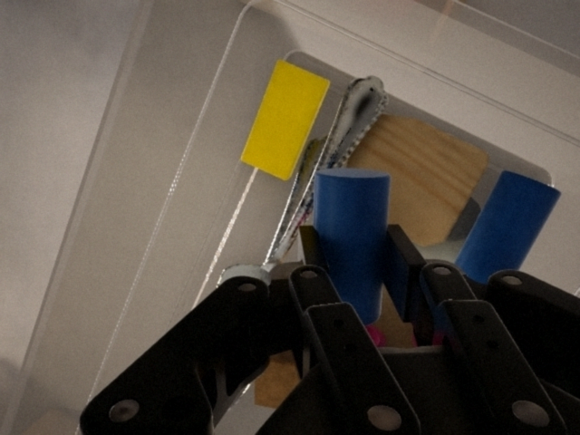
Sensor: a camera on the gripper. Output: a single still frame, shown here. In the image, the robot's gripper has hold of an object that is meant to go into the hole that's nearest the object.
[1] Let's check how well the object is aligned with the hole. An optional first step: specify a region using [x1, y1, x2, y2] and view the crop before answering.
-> [220, 130, 510, 420]
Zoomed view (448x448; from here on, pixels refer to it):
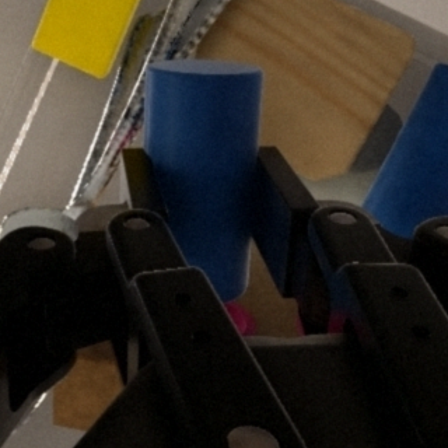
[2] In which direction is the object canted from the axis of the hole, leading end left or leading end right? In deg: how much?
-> Right, 0.3 degrees
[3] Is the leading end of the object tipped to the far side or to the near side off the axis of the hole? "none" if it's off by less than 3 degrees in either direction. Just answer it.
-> none
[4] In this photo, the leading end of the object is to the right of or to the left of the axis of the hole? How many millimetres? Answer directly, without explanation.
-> 0 mm
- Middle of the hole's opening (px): (189, 318)
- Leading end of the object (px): (192, 281)
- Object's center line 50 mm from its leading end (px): (202, 96)
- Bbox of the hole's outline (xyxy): [135, 293, 245, 348]
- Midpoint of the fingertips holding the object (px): (195, 183)
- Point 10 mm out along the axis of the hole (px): (191, 285)
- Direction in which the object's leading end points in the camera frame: [-0.02, 0.97, 0.24]
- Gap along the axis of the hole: 12 mm
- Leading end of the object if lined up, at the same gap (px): (192, 278)
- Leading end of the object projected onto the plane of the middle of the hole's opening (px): (190, 322)
